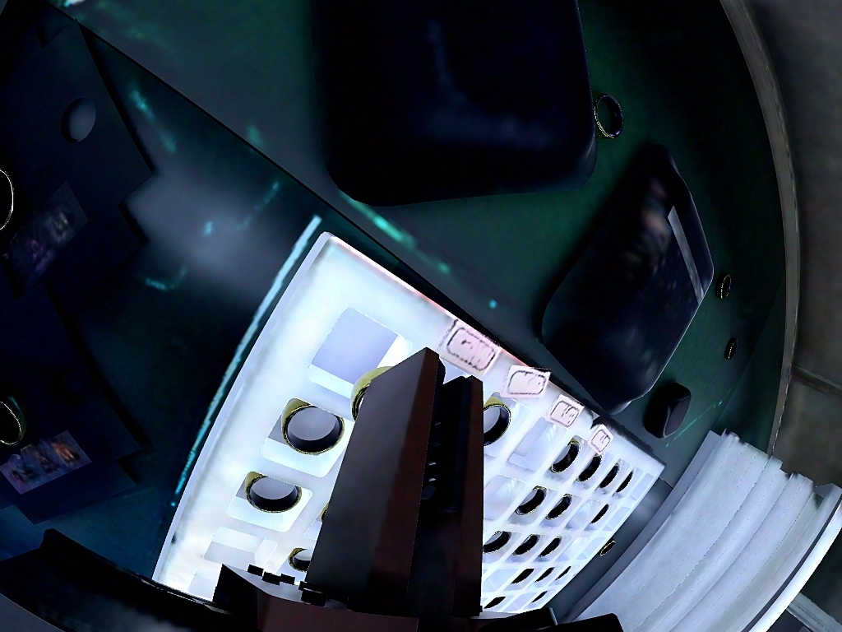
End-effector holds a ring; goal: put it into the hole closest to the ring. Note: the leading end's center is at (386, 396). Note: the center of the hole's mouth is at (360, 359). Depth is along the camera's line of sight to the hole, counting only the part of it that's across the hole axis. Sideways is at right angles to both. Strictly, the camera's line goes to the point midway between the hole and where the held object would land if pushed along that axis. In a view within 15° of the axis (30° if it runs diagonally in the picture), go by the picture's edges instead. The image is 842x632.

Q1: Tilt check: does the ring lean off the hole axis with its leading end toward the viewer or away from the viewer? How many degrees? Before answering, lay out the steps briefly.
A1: If it were straight, the ring would be seen about 35° from end-on
It's seen about 37° from end-on
Its rear end leans 37 - 35 = 2° away from the viewer, so its leading end points toward the viewer
=> Toward, 2 deg
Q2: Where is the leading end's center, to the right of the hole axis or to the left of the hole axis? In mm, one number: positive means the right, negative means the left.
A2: 1.4
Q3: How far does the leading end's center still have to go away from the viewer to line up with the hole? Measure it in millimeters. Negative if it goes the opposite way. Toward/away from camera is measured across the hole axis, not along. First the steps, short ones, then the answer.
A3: Leading end at (386, 396), hole at (360, 359)
Gap along the axis ≈ 9.1 mm
Pushed straight in, it lands at (378, 383)
Its miss has a component of 29.3 px away from the viewer
Scale that way ≈ 2.59 px/mm
Offset = 29.3 / 2.59 = 11.3 mm
=> -11.3
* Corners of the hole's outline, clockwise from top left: (347, 305), (414, 343), (371, 407), (303, 376)
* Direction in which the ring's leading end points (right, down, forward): [-0.23, -0.40, 0.89]
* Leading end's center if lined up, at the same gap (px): (366, 371)
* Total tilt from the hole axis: 10 deg
